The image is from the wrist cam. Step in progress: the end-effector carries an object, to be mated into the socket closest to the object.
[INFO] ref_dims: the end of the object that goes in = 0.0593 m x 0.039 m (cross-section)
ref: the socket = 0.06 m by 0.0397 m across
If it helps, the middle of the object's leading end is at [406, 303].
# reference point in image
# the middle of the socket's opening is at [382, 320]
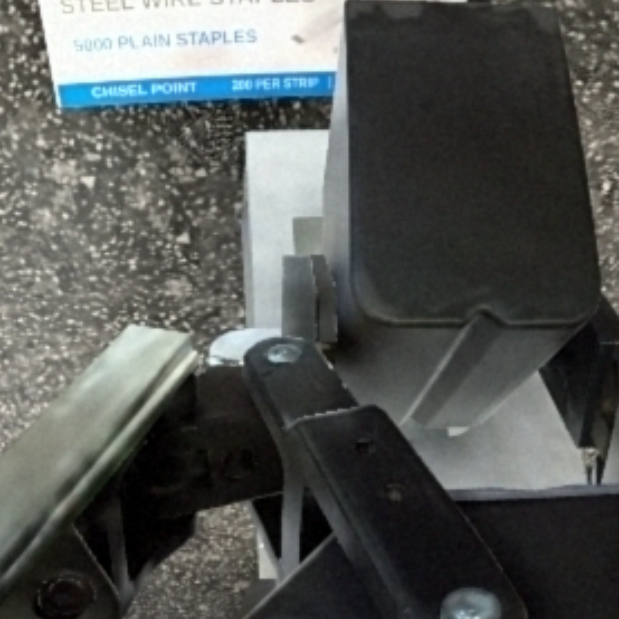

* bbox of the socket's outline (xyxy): [291, 212, 481, 445]
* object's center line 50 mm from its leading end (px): [448, 207]
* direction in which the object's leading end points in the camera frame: [0.05, 0.39, 0.92]
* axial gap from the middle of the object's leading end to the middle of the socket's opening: 7 mm
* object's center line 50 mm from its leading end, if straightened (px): [444, 173]
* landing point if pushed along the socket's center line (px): [402, 318]
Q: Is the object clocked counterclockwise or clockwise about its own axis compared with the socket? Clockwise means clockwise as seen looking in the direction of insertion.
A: clockwise
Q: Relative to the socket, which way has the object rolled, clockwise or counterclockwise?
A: clockwise
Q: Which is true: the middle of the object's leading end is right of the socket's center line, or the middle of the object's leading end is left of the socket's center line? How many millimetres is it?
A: right, 4 mm
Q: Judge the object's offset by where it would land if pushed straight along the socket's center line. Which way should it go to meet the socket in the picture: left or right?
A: Left
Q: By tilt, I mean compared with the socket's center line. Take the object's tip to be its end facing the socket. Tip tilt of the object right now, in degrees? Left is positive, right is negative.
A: +2°
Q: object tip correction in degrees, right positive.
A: 2
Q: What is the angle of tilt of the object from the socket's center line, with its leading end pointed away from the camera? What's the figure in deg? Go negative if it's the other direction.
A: 8
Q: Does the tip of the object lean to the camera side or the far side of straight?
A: It leans to the far side, by 8°.
